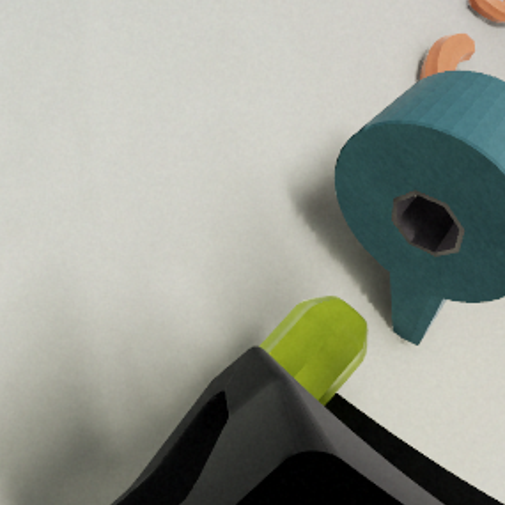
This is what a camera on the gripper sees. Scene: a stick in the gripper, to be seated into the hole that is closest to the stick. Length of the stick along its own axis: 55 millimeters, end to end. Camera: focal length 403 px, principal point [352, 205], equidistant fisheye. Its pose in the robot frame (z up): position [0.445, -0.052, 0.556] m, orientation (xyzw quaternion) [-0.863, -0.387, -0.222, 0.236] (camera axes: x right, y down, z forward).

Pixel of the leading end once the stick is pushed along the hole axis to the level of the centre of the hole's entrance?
[425, 211]
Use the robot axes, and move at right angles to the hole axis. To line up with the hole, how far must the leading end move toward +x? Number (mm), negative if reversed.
4.1
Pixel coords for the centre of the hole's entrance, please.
[426, 225]
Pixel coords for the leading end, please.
[350, 310]
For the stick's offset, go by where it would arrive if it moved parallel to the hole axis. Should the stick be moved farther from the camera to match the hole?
Yes
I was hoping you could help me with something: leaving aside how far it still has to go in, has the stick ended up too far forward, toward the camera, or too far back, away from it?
forward
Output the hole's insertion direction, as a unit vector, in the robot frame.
[0.00, 1.00, 0.00]
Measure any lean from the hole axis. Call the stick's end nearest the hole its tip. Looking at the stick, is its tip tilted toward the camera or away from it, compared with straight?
toward
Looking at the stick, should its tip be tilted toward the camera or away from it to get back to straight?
away
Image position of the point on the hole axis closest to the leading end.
[353, 322]
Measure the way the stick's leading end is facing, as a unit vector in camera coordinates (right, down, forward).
[0.64, -0.69, 0.35]
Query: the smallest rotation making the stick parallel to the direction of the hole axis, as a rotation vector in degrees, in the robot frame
[-14, 0, -4]
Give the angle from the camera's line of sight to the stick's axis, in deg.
81
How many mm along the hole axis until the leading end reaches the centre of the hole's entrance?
37.1 mm
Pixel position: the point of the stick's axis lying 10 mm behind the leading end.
[321, 343]
